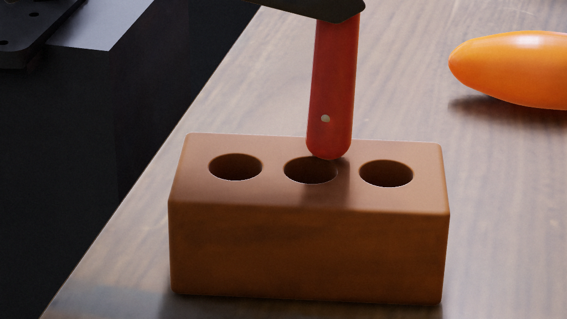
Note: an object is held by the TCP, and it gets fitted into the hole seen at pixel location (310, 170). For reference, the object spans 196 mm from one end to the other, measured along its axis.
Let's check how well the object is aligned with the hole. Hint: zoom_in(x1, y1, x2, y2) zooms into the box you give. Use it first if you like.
zoom_in(230, 0, 460, 230)
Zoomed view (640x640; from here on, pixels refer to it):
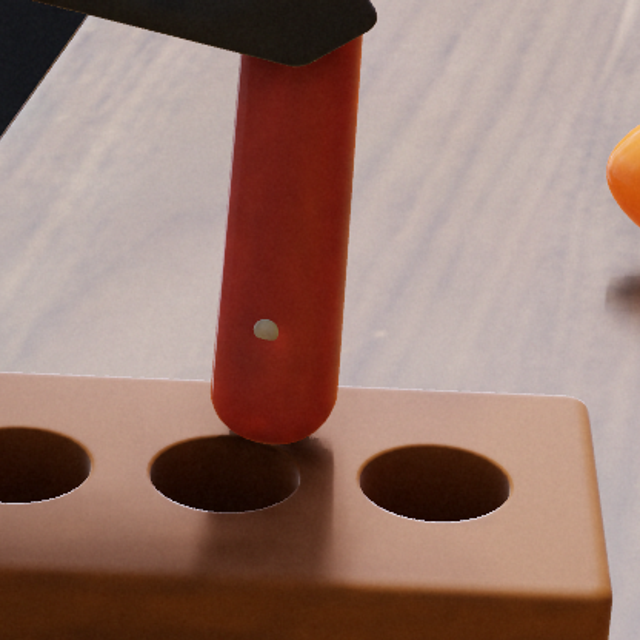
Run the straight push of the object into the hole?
No. Move the object 6 mm left and 9 mm to the near side. Then push it straight in.
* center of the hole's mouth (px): (224, 473)
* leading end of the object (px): (271, 430)
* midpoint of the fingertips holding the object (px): (338, 27)
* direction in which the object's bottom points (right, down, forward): [-0.03, 0.86, 0.51]
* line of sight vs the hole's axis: 60°
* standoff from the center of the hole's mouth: 2 mm
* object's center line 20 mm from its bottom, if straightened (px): (275, 298)
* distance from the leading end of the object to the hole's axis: 11 mm
